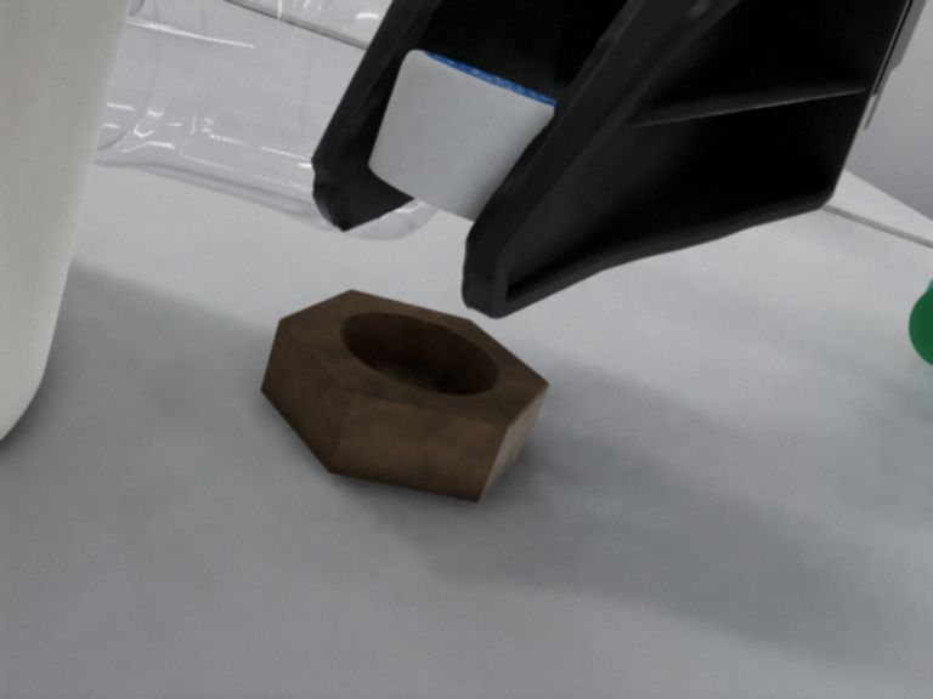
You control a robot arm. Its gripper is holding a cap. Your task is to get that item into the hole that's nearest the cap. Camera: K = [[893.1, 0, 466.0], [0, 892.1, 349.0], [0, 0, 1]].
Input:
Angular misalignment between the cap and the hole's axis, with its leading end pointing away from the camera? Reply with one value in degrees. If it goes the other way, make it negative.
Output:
-3
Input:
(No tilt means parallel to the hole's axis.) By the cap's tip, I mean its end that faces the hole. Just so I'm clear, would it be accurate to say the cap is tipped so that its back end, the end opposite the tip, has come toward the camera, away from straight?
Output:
No
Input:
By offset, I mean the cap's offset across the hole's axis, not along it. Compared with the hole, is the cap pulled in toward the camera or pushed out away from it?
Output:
Pulled in
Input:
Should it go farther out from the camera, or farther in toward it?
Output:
Farther out from the camera, 16.4 mm.
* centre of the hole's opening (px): (420, 351)
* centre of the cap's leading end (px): (459, 196)
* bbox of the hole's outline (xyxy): [339, 312, 499, 394]
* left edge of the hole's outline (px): (341, 324)
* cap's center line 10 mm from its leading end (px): (481, 135)
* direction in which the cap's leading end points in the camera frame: [-0.35, 0.88, 0.33]
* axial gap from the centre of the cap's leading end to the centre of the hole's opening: 34.2 mm
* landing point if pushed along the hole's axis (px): (397, 382)
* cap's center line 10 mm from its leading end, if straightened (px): (479, 135)
